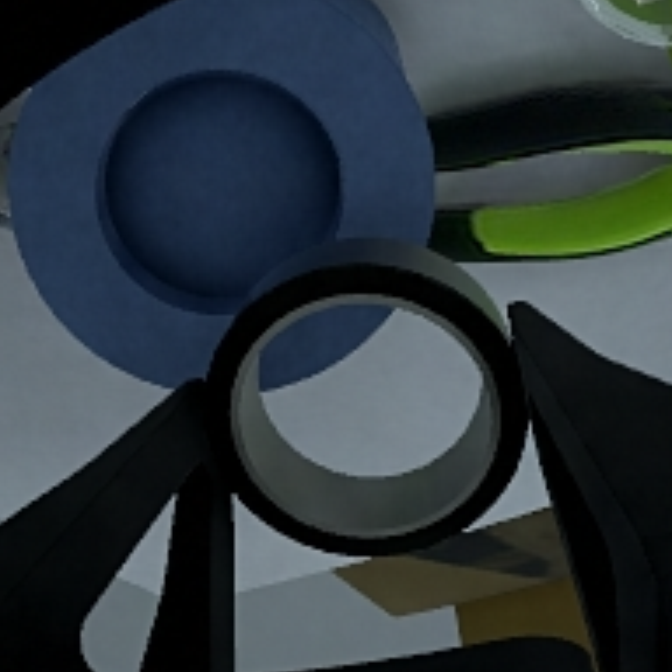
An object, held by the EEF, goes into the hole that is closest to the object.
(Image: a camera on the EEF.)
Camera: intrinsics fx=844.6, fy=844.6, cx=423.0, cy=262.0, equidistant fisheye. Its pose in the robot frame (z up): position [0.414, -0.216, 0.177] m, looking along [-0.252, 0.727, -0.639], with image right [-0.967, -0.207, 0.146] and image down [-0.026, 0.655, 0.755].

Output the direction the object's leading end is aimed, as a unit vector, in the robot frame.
[-0.22, 0.54, -0.81]

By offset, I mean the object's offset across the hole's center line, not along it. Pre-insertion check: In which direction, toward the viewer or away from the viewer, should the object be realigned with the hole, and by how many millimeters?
Toward the viewer, 25.6 mm

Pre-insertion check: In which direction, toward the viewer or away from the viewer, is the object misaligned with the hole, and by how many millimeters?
Away from the viewer, 25.6 mm

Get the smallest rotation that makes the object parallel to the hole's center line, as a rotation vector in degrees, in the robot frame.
[-1, -8, -5]

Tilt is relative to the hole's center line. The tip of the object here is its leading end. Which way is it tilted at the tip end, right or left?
right

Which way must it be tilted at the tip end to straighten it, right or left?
left

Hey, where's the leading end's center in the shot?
(369, 379)

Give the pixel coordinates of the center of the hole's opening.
(218, 196)

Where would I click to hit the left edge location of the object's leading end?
(225, 379)

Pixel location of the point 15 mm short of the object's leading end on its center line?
(365, 415)

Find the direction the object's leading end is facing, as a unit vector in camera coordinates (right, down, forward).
[-0.02, -0.26, 0.97]

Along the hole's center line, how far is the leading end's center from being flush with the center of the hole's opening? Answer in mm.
Hard to tell when looking along the axis: roughly 27 to 45 mm. A look from the side would settle it.

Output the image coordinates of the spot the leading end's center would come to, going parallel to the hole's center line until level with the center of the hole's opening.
(350, 307)
